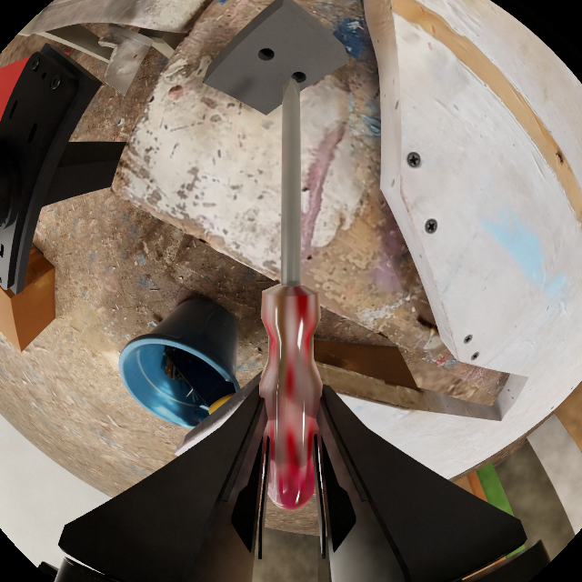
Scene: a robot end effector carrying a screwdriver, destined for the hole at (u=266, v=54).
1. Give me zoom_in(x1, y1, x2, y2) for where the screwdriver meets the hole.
zoom_in(230, 0, 370, 140)
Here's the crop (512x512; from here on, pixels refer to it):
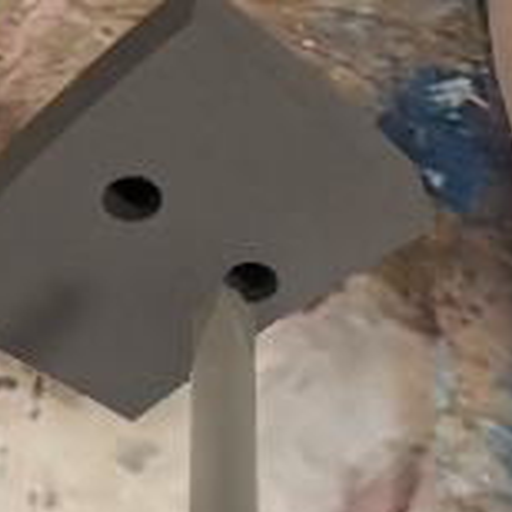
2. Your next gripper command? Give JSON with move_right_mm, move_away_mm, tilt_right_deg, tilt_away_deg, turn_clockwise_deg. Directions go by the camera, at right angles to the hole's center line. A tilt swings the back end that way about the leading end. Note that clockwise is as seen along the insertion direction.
{"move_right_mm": -9.7, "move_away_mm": 1.5, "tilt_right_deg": 0, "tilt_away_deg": -15, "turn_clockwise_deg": 0}
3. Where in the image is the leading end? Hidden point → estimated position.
(224, 289)
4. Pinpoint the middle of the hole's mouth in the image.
(131, 199)
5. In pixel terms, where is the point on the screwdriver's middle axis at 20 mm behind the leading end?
(223, 456)
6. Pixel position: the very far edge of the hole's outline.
(131, 221)
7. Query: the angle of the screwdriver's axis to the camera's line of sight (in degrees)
51°
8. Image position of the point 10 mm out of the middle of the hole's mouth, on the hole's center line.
(127, 244)
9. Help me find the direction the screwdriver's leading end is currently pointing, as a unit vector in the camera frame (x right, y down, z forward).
[0.00, -0.99, -0.14]
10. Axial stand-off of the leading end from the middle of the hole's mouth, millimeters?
20.4 mm
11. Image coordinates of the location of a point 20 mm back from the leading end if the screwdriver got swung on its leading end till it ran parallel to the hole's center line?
(225, 423)
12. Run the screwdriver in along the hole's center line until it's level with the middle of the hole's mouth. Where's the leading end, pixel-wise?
(222, 190)
